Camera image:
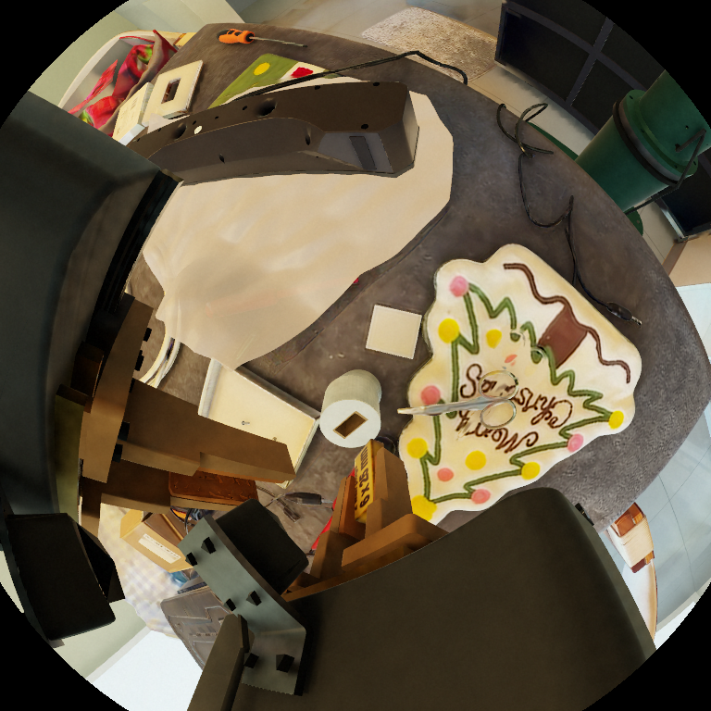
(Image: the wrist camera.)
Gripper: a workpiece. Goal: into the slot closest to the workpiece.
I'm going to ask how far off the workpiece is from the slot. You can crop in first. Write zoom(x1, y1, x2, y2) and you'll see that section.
zoom(290, 350, 470, 530)
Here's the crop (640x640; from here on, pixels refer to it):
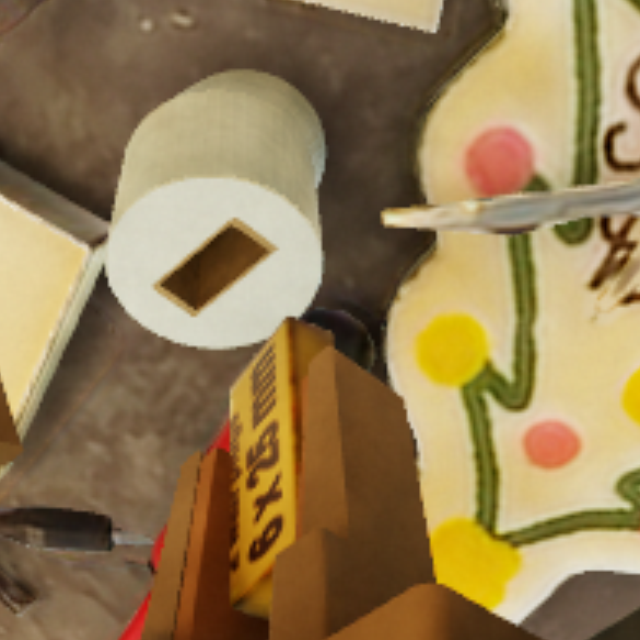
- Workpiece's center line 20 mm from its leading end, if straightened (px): (282, 456)

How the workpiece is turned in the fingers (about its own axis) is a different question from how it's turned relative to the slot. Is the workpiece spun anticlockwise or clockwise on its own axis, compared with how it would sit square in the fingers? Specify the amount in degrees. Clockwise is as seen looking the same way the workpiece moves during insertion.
11.2° anticlockwise

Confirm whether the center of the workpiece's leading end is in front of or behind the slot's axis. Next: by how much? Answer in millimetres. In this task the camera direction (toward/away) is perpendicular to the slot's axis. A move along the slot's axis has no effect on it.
8 mm in front

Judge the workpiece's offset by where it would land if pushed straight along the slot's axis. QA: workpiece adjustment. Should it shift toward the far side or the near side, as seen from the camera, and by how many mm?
Far side, 8 mm
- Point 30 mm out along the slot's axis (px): (207, 384)

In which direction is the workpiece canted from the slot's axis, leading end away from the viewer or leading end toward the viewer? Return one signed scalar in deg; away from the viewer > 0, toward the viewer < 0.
-0.4

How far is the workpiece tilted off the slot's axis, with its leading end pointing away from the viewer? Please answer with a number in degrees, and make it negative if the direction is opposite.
-0.4

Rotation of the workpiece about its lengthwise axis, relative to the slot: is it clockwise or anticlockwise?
Anticlockwise

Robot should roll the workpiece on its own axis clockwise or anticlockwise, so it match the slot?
clockwise
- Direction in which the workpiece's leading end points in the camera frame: [0.02, -0.40, 0.91]
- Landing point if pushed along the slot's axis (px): (275, 230)
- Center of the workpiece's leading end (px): (279, 357)
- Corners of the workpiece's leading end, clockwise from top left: (288, 308), (332, 327), (270, 402), (228, 385)
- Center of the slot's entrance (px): (213, 268)
